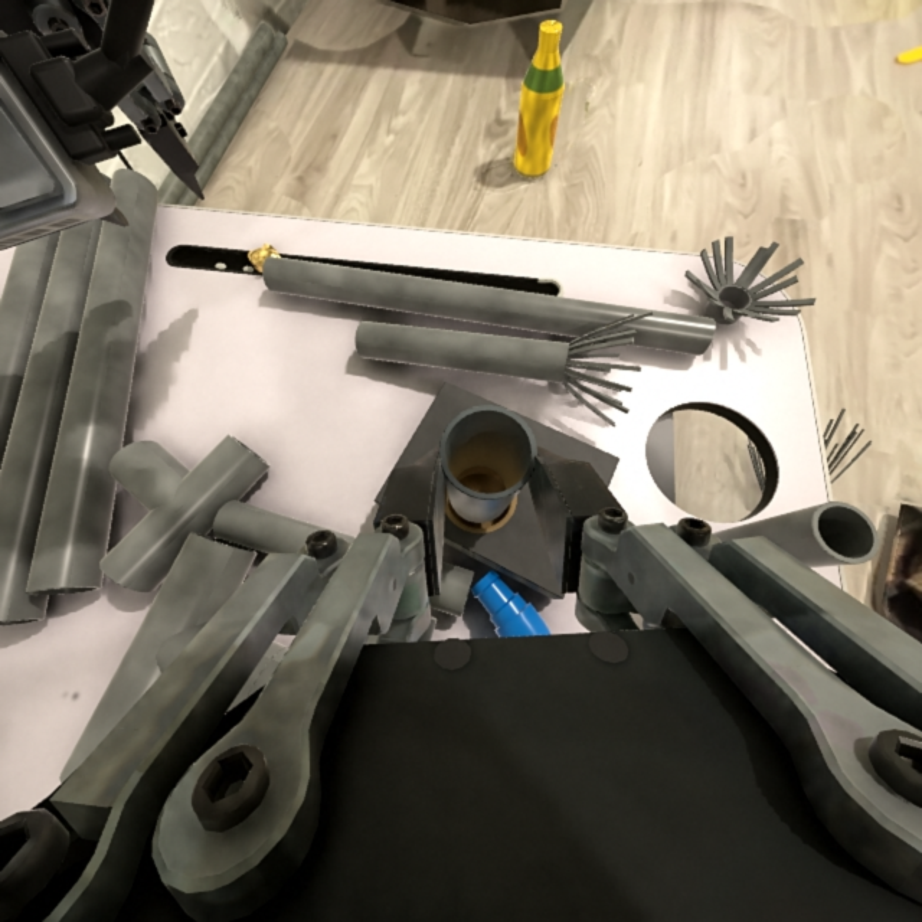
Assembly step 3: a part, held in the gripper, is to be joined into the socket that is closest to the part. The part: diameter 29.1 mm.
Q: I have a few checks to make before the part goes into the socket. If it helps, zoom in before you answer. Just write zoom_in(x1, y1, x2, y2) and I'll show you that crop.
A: zoom_in(380, 400, 560, 580)
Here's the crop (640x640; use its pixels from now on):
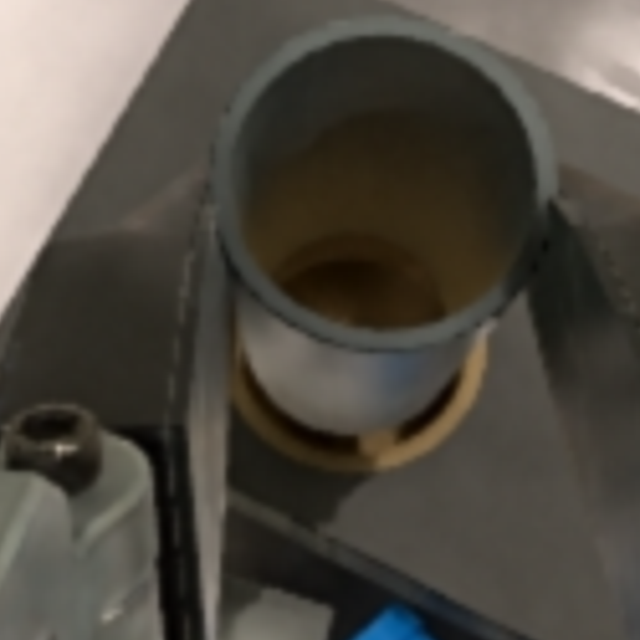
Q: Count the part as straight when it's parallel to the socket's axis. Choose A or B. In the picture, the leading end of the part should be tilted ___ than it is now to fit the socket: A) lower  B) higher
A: A
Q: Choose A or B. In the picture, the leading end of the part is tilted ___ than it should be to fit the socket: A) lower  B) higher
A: B
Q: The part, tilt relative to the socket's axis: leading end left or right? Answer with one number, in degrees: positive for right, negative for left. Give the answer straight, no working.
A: -1
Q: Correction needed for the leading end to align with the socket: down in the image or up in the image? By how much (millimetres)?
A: 0 mm
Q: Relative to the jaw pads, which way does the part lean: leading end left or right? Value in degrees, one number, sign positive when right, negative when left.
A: -1
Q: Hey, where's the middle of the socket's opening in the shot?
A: (351, 337)
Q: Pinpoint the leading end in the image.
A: (351, 325)
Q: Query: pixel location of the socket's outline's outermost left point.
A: (234, 338)
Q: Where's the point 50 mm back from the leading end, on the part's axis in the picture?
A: (369, 241)
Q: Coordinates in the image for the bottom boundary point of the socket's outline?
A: (353, 454)
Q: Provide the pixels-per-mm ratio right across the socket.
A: 7.2
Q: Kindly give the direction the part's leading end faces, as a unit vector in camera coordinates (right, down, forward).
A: [0.01, 0.24, 0.97]
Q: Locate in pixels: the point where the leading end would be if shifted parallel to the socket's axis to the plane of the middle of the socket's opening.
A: (351, 339)
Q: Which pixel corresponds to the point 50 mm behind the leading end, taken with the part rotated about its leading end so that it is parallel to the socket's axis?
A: (359, 198)
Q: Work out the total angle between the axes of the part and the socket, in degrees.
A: 5°
